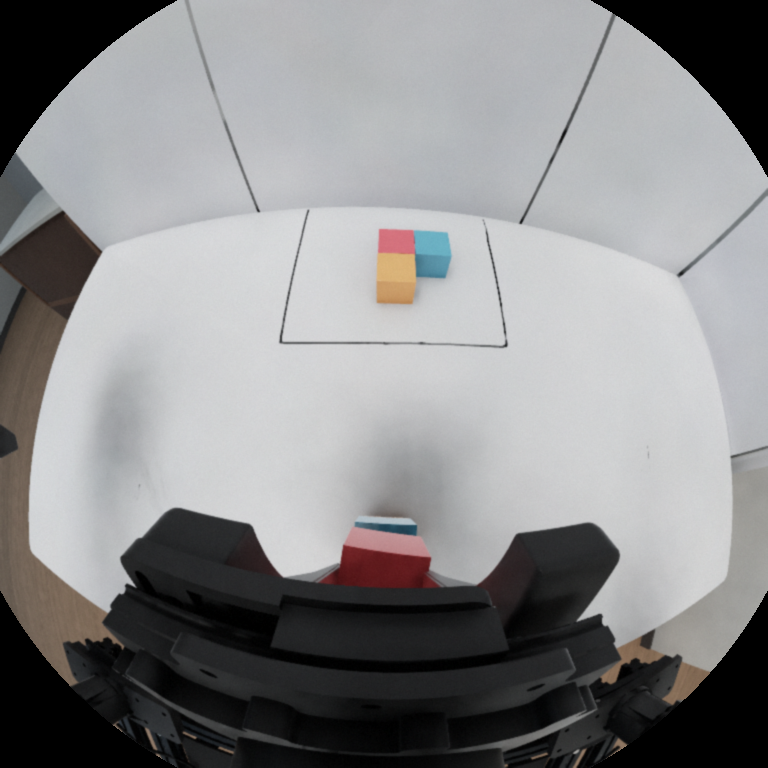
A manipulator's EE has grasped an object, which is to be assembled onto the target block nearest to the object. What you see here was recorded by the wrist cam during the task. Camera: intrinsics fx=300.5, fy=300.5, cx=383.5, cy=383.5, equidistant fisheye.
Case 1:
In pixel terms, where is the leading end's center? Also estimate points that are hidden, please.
(381, 563)
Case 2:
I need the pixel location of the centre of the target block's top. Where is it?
(384, 553)
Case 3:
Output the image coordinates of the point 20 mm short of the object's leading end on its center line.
(380, 575)
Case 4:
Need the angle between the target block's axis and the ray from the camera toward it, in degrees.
13.0
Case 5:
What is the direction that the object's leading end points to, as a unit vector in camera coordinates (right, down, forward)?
[0.00, 0.25, 0.97]
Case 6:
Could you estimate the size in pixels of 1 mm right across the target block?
1.6
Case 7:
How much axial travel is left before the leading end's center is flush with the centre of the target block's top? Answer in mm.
Unclear when looking along the axis: probably 8 to 29 mm. A side view would settle it.
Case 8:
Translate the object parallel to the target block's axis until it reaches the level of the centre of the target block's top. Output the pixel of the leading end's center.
(380, 556)
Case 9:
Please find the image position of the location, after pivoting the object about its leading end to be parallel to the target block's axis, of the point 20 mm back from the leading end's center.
(381, 572)
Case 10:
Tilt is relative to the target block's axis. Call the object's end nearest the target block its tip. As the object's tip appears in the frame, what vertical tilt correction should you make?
Tip tilted down
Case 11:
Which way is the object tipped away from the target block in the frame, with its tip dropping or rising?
rising
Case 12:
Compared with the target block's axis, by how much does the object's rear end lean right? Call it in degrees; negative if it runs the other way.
-0.8
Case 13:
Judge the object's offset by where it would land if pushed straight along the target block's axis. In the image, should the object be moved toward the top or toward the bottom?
Top
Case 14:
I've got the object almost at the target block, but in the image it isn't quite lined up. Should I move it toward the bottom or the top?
top
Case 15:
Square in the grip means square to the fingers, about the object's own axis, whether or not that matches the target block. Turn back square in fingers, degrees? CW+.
-6.9°
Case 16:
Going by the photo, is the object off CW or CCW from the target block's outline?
It's off 5.8° CW.
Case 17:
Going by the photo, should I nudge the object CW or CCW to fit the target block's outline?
Nudge it 5.8° CCW.
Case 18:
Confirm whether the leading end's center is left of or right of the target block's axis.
Left
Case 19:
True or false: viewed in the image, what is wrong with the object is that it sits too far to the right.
False
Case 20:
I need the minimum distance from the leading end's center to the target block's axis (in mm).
2.9
